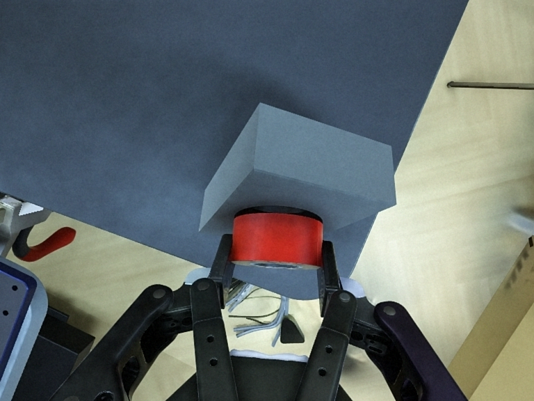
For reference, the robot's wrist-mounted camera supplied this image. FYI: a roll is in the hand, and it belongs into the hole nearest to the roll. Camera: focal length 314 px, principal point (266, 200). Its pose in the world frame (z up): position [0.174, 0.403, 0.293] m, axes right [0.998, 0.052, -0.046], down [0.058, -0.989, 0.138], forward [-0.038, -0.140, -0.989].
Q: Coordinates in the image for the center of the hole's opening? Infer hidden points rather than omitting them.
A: (278, 221)
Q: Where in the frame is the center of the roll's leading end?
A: (278, 223)
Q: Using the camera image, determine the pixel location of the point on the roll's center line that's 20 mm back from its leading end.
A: (276, 257)
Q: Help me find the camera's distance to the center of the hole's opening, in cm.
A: 19.0 cm
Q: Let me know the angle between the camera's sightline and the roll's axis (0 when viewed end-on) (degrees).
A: 78.5 degrees
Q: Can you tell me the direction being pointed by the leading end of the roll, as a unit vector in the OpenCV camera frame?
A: [0.06, -0.96, 0.27]
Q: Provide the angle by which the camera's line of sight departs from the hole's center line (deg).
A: 71.9 degrees
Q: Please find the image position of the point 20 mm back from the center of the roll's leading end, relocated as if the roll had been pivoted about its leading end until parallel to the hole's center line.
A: (276, 257)
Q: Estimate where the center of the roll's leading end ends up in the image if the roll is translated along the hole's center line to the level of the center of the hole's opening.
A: (278, 218)
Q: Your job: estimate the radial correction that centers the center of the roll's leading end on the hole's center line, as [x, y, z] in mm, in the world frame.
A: [0.0, -2.6, -4.5]
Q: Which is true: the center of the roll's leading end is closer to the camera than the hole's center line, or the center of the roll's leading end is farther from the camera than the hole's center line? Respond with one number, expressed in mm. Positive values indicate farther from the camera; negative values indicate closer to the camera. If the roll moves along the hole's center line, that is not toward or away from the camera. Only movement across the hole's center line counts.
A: -5.2
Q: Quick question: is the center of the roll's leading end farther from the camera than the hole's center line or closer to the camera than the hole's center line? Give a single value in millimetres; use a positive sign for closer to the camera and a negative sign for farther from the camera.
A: 5.2
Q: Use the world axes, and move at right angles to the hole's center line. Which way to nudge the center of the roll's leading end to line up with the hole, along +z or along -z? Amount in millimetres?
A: Can't tell exactly from this view: probably between 13.0 mm -z and 3.0 mm -z. I'd look again from closer, or from another side.
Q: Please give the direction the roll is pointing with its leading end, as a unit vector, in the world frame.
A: [0.00, 0.92, -0.40]
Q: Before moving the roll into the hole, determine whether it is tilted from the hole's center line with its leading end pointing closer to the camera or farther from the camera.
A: Closer
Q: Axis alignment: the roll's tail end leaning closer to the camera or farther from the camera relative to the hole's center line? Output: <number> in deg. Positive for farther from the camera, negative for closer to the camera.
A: 6.3
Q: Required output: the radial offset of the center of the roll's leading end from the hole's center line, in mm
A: 5.2 mm
